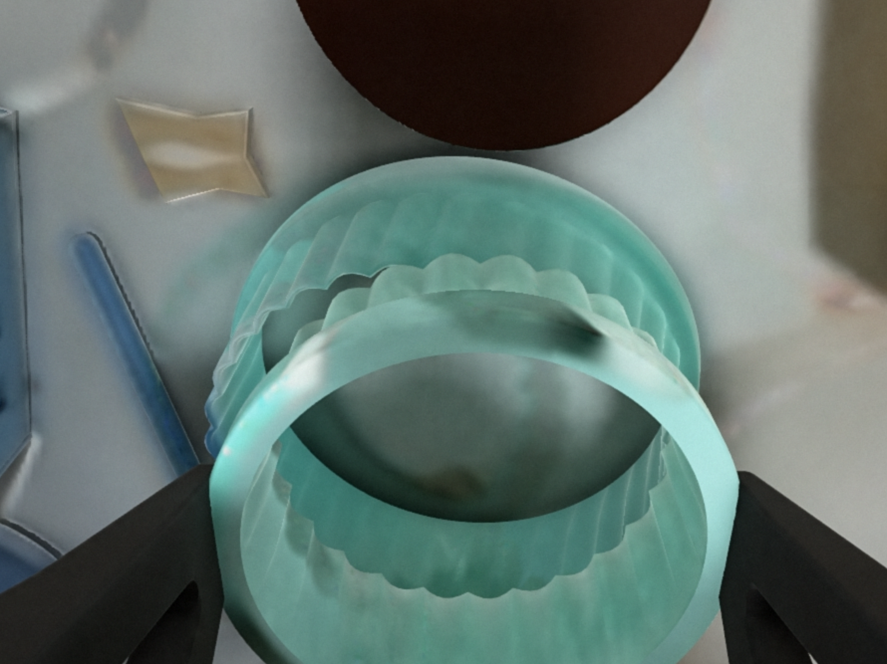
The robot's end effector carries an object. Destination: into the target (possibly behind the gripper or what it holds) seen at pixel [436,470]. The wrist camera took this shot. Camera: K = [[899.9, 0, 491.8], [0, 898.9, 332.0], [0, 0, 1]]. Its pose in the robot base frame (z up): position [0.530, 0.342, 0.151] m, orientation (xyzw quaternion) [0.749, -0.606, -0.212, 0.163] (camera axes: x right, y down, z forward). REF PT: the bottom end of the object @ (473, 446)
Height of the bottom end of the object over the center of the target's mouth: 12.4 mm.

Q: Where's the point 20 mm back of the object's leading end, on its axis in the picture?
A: (474, 535)
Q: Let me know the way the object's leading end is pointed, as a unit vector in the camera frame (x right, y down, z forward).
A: [-0.03, -0.47, 0.88]
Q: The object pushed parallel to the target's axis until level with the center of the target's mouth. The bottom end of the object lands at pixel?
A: (484, 399)
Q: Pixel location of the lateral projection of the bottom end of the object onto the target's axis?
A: (422, 519)
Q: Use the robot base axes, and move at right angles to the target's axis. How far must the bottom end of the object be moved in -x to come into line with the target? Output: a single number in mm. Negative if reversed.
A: 16.5
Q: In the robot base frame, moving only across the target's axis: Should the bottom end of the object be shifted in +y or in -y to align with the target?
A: +y
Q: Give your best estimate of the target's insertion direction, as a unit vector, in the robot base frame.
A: [0.00, 0.00, -1.00]
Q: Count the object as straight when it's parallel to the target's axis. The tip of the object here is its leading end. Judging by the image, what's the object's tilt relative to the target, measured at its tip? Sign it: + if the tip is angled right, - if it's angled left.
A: -8°
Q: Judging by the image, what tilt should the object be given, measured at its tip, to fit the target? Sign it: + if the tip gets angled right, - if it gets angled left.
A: 8°
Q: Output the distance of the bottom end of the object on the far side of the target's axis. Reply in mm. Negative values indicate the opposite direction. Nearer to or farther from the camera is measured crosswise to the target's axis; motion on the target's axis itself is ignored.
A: -16.8
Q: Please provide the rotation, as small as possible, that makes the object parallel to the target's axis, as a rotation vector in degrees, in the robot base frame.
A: [-8, -4, 0]
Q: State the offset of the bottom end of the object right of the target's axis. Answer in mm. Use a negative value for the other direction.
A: 4.8
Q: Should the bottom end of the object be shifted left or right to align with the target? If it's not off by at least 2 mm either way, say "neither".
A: left
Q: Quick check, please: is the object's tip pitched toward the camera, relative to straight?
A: No
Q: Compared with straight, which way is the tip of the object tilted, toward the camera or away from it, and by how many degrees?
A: Away from the camera, 4°
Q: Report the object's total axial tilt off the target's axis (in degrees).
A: 9°
